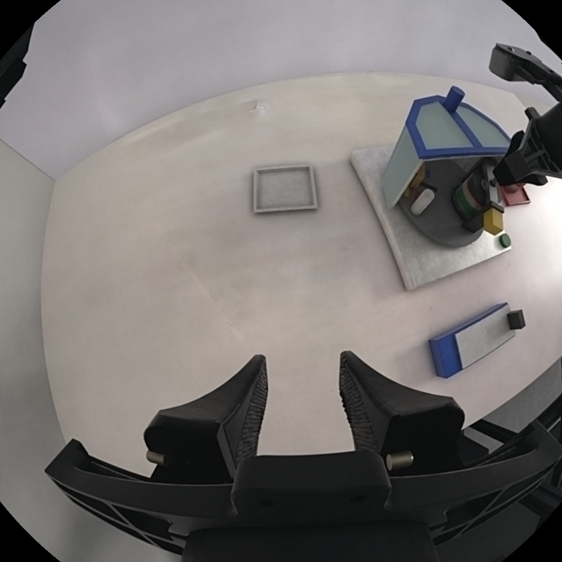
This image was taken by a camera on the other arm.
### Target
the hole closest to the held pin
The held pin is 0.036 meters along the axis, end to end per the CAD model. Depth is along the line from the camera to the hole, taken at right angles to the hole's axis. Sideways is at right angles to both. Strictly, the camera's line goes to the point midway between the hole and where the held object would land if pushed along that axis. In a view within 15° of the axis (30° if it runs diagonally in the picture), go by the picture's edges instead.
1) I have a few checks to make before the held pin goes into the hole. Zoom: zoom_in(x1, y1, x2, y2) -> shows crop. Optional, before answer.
zoom_in(440, 120, 540, 220)
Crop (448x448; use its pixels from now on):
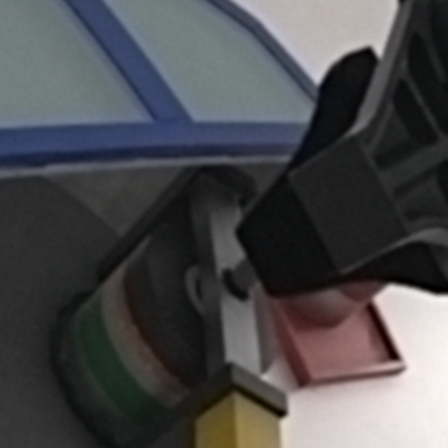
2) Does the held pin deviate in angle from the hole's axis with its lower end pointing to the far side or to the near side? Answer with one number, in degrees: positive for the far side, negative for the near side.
+5
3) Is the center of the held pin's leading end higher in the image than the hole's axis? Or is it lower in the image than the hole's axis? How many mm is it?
lower, 0.2 mm
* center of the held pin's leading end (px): (240, 281)
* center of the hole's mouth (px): (235, 284)
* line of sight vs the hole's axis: 56°
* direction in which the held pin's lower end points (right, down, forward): [0.14, 0.17, 0.98]
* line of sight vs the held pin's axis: 52°
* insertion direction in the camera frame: [0.07, 0.21, 0.98]
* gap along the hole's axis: 2.3 mm
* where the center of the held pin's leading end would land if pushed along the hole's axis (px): (235, 285)
